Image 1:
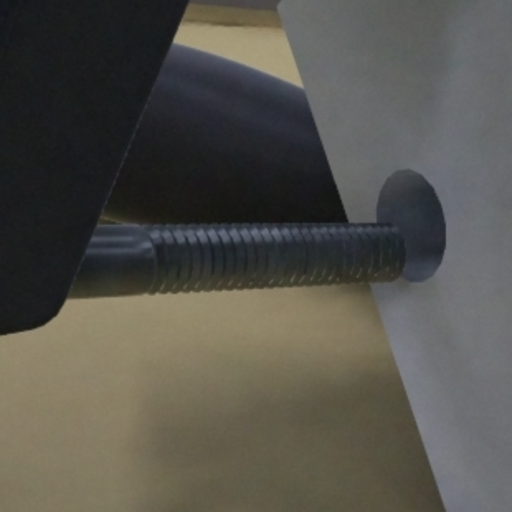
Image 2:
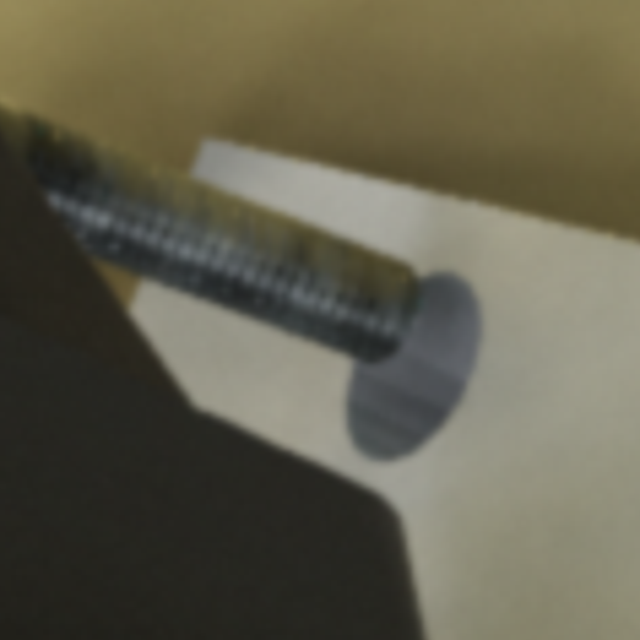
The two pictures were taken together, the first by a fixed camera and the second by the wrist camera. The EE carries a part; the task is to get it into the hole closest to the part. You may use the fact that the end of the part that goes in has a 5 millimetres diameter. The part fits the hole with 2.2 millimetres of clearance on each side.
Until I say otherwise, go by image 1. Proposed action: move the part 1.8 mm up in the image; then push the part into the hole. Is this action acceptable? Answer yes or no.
No. Swing the part's back end 6.1° down in the image and 3.1° away from the camera, pivoting on its leading end. Then make that move, and guide it straight in.

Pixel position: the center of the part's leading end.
[391, 252]

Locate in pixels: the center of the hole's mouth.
[409, 226]

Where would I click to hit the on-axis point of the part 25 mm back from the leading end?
[109, 261]

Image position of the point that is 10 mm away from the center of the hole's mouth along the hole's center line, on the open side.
[308, 242]

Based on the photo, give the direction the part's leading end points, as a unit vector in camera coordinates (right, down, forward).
[0.75, -0.12, 0.65]

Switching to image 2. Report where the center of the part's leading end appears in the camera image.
[391, 314]

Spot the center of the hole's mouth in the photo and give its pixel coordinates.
[412, 366]

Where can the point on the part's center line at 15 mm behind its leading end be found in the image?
[135, 214]

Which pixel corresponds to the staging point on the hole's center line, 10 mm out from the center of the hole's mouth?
[240, 282]

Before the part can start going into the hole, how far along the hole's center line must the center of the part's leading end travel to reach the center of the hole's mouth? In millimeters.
1.3 mm

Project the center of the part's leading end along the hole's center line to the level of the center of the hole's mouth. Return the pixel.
[412, 324]

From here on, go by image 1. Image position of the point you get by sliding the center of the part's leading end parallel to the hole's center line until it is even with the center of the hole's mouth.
[403, 250]

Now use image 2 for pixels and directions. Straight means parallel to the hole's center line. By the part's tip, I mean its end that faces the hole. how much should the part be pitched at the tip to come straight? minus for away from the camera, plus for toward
+5.4°

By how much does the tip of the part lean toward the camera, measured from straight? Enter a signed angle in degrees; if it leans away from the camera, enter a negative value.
-5.4°

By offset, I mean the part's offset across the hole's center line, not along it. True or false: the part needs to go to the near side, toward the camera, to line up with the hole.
True

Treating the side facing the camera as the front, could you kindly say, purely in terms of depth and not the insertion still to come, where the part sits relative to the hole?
Behind it

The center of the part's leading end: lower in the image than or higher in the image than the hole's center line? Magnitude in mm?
higher, 1.7 mm

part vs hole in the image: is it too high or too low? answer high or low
high
